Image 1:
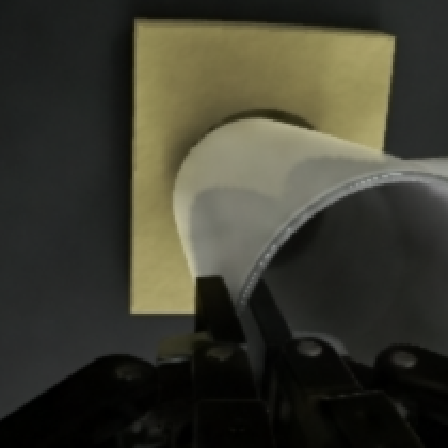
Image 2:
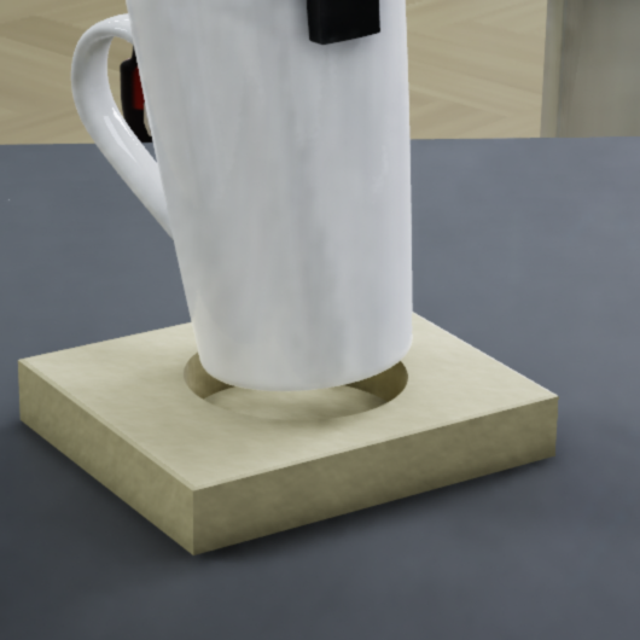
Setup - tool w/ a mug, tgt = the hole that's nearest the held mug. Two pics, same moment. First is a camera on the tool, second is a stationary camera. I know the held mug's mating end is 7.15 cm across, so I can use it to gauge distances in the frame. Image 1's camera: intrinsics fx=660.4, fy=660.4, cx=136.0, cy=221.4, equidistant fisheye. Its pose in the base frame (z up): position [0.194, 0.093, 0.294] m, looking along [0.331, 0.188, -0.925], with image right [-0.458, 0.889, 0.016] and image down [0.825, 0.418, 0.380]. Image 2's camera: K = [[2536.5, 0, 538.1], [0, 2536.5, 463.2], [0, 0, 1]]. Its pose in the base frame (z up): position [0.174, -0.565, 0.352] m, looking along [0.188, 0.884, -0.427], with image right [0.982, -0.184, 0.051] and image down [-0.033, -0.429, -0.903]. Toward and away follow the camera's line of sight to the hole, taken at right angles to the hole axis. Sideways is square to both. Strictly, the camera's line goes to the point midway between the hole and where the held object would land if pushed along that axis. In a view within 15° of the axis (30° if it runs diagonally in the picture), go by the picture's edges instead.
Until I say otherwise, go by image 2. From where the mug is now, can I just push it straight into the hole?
No. Tilt the mug's back end 7 degrees right, pivoting on its leading end. Shift the mug 3.4 mm left and 5.2 mm farther from the camera. Then push it straight in.
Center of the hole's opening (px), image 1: (260, 189)
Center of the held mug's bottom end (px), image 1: (251, 196)
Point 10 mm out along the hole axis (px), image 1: (265, 196)
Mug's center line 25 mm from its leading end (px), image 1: (268, 213)
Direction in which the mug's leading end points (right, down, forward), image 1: [-0.11, -0.31, 0.95]
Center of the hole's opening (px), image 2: (296, 373)
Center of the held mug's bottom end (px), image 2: (307, 352)
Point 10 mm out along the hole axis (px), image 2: (296, 345)
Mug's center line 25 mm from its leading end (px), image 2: (299, 279)
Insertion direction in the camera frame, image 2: [-0.05, 0.90, 0.43]
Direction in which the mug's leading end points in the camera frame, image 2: [0.07, 0.91, 0.40]
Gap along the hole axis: 9.6 mm
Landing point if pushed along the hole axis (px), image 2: (307, 380)
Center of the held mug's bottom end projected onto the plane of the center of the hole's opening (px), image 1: (247, 189)
